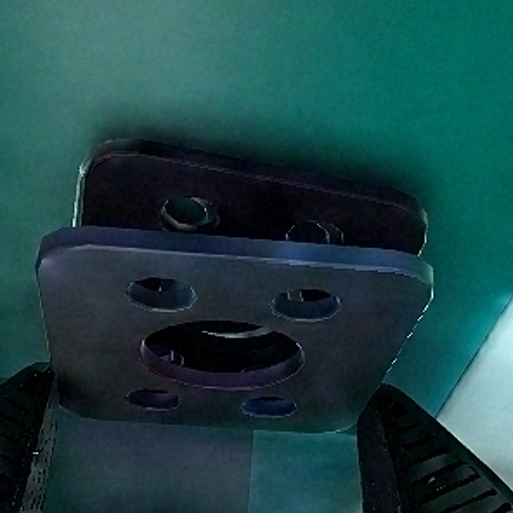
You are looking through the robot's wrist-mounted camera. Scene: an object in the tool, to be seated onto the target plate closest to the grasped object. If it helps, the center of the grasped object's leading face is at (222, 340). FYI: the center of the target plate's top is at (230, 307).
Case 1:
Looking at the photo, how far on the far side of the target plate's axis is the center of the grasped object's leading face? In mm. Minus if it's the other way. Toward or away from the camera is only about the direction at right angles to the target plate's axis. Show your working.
Leading end at (222, 340), target plate at (230, 307)
Gap along the axis ≈ 12.6 mm
Pushed straight on, it lands at (228, 278)
Its miss has a component of 28.7 px towards the camera
Scale that way ≈ 4.04 px/mm
Offset = 28.7 / 4.04 = 7.1 mm
=> -7.1
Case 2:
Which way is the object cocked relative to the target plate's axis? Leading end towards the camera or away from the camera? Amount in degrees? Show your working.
If it were straight, the object would be seen about 52° from end-on
It's seen about 64° from end-on
Its back end leans 64 - 52 = 12° away from the camera, so its leading end points towards the camera
=> 12° towards
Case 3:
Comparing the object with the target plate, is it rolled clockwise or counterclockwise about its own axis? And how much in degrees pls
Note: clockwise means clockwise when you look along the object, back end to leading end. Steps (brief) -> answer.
Across its leading end, its midline runs from (49, 328) to (390, 352)
Matched to the target plate, that would run from (48, 322) to (386, 357)
So it's rolled about 4° counterclockwise
=> 4° counterclockwise
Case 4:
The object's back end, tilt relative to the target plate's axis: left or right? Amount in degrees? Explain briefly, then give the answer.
Leading end at (222, 340)
10 mm back along its center line: (219, 402)
If it were straight, that would be at (216, 395)
The difference has a component of 4.3 px right
At about 6.93 px/mm, that's 4.3 / 6.93 = 0.6 mm
Its back end leans asin(0.6 / 10) = 3° that way, so its leading end points left
=> 3° right
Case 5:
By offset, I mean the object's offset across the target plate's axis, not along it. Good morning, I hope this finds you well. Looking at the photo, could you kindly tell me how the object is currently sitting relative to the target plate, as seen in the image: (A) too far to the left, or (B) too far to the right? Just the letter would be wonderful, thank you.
A
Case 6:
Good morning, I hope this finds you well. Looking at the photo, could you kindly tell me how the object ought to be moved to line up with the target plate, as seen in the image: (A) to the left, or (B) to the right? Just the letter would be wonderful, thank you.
B
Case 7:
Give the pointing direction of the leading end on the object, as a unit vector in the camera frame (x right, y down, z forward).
[0.03, -0.87, 0.50]
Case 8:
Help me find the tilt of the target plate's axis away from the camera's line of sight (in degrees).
50
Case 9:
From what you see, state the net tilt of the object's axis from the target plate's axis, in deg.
13
